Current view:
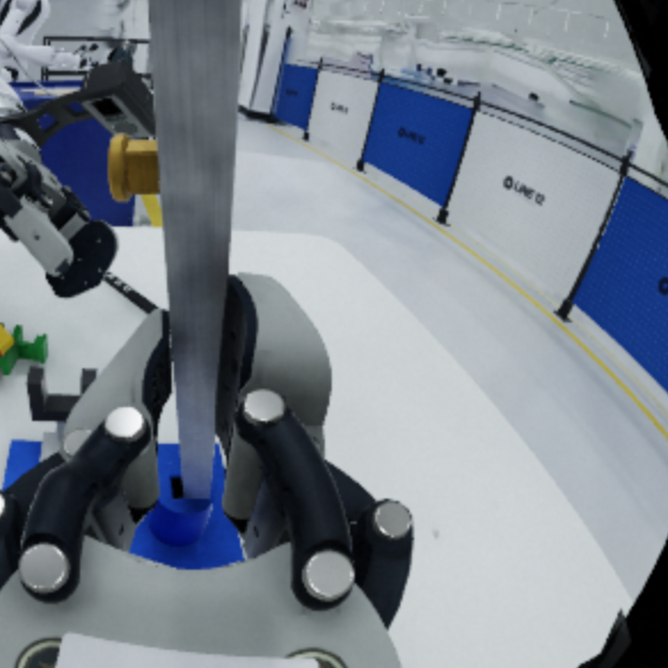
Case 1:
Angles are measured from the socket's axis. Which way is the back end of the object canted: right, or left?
It's canted left.
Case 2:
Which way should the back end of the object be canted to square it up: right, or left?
It should be canted right.
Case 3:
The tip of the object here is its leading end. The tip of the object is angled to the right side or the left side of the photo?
It is angled to the right side.
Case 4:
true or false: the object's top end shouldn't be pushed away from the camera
false
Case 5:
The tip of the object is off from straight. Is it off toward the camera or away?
away
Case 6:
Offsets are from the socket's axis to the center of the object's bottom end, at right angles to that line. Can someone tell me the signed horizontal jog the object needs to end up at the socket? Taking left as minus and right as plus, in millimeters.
-6 mm
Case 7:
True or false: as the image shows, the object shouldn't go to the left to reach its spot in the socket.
False
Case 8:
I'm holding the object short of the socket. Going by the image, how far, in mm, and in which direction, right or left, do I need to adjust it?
6 mm, left
